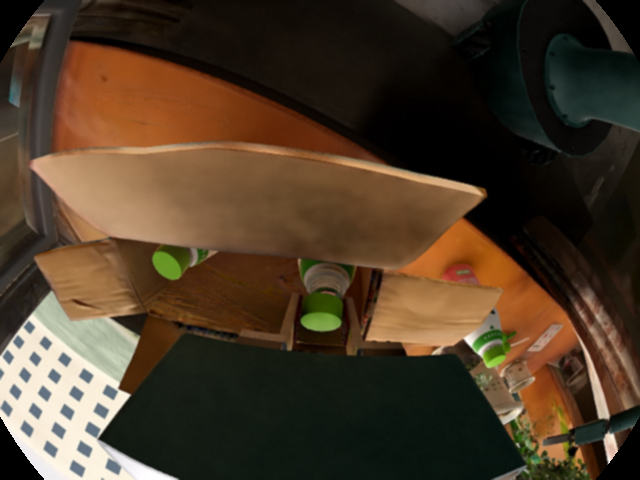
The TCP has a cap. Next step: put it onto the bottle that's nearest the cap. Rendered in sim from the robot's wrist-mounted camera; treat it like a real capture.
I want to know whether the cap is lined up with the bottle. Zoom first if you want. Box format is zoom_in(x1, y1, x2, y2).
zoom_in(290, 240, 390, 340)
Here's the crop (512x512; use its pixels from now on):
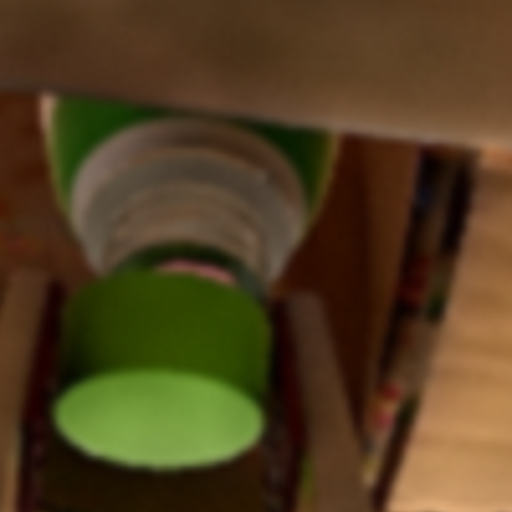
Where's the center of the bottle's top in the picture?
(183, 302)
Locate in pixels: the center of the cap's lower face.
(164, 328)
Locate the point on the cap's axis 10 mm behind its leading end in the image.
(160, 385)
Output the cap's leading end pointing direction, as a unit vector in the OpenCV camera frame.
[0.05, -0.68, 0.73]
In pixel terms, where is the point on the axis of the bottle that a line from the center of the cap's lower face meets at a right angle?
(182, 328)
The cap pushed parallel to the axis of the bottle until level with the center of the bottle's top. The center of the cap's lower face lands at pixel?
(165, 302)
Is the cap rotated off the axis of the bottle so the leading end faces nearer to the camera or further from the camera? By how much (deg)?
11° nearer
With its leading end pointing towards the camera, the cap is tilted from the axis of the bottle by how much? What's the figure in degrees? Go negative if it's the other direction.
11
